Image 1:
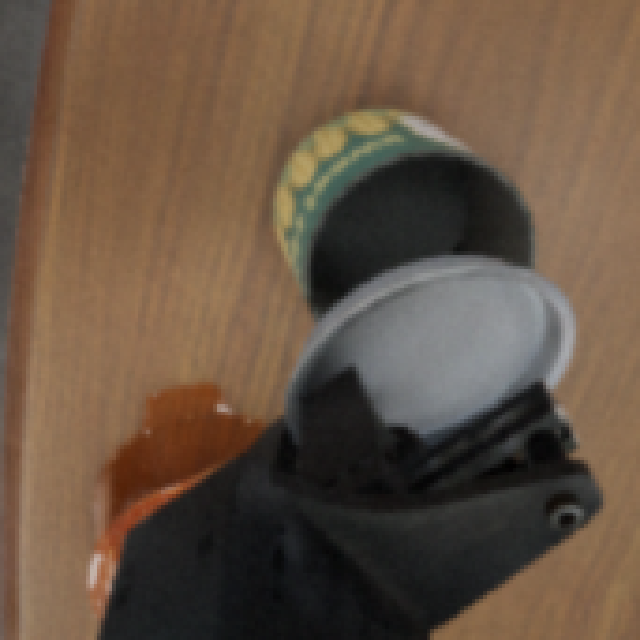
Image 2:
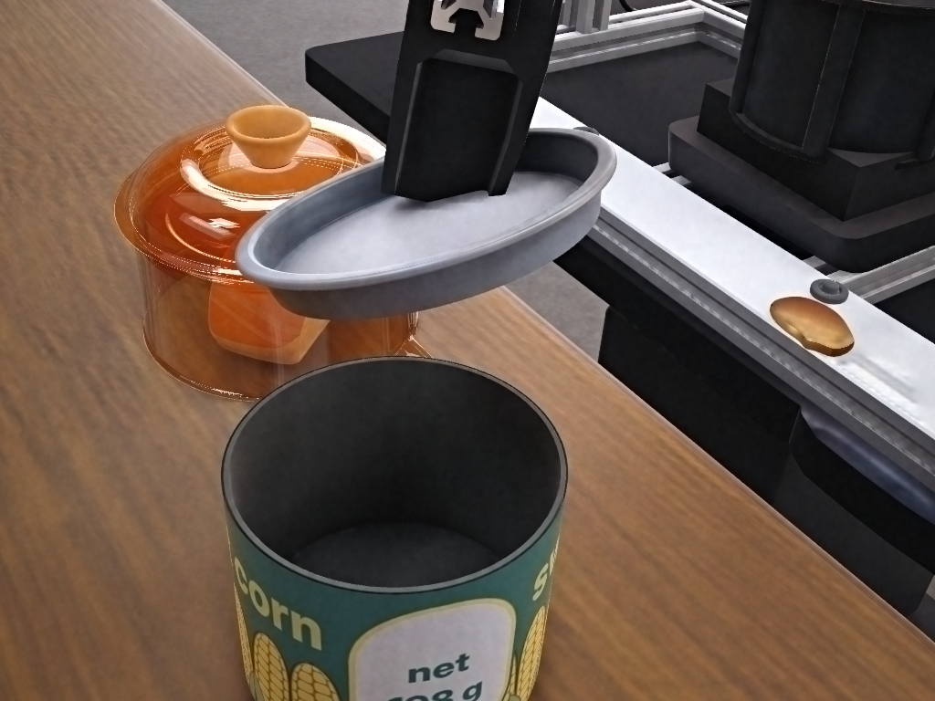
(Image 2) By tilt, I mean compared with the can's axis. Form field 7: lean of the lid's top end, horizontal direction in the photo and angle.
Left, 17°
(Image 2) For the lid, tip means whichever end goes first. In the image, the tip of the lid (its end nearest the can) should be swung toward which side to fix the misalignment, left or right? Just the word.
left
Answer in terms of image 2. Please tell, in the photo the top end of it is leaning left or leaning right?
left
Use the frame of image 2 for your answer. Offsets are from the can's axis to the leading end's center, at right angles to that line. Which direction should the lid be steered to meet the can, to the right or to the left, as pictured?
It should be steered to the left.
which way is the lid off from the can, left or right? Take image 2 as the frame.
right
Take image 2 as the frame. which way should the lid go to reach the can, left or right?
left
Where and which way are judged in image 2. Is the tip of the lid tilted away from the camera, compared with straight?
No
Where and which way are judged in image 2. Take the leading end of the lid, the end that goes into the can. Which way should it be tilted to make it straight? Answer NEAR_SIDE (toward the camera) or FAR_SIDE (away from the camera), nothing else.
FAR_SIDE
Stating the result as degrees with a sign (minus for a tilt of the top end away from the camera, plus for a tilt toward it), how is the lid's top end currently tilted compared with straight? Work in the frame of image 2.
-11°
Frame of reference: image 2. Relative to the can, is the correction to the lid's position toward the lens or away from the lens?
Toward the lens
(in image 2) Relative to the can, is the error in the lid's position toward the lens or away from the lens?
Away from the lens
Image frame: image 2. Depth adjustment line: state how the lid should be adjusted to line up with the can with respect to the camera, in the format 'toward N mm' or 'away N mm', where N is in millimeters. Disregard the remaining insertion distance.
toward 12.3 mm
